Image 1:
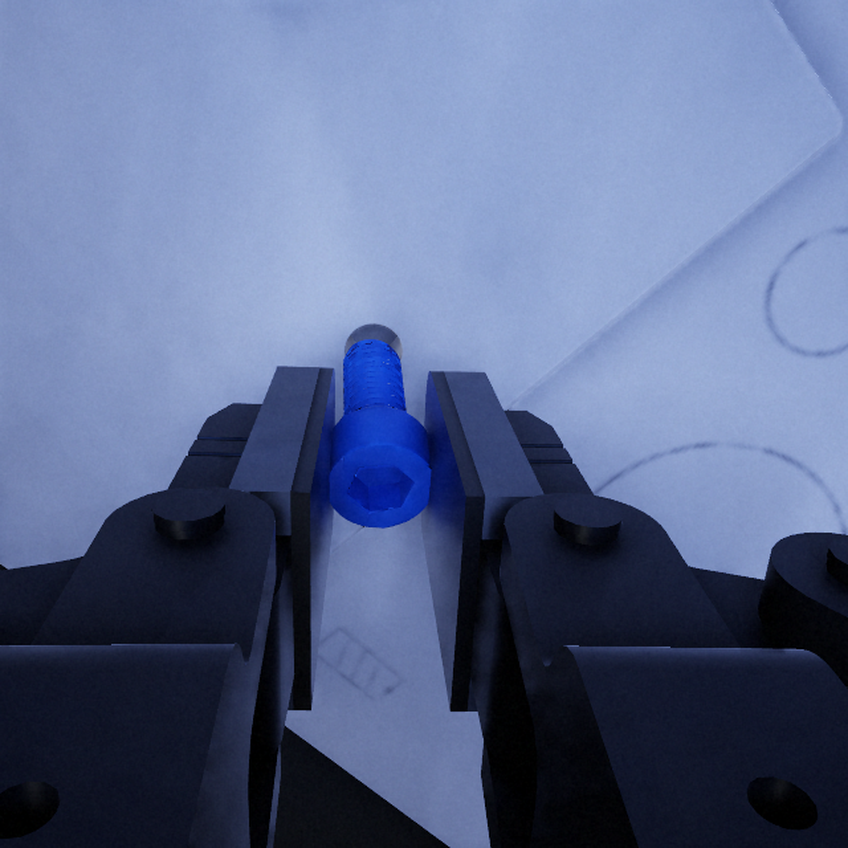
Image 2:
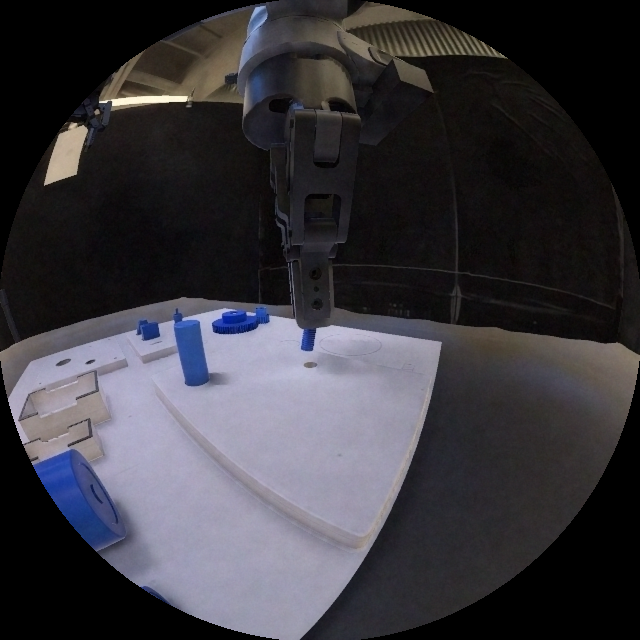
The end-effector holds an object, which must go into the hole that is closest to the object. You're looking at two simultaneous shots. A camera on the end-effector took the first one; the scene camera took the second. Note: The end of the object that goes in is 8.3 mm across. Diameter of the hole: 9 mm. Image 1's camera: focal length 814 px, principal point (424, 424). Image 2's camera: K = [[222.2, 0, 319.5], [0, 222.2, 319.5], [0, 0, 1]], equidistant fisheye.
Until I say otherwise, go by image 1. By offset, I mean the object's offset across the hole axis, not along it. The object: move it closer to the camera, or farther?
Farther
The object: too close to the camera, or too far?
Too close
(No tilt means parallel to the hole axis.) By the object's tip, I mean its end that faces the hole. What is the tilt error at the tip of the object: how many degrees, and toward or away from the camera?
11° toward the camera
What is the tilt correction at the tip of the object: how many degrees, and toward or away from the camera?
11° away from the camera
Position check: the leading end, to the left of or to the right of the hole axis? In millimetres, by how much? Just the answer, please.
0.2 mm left
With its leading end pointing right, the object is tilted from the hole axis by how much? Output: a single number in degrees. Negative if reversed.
-3
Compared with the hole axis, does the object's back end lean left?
No
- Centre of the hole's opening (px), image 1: (373, 351)
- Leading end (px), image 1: (372, 363)
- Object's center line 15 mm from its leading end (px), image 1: (376, 422)
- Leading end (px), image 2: (306, 349)
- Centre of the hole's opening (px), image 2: (310, 364)
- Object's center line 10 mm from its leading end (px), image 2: (309, 334)
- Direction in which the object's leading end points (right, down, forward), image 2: [-0.16, 0.98, 0.15]
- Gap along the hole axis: 11.1 mm
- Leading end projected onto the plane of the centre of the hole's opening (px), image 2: (307, 365)
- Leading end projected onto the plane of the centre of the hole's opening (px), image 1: (372, 339)
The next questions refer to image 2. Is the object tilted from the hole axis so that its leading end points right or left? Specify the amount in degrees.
10 deg left
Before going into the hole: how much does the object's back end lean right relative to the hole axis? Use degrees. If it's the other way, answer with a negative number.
10
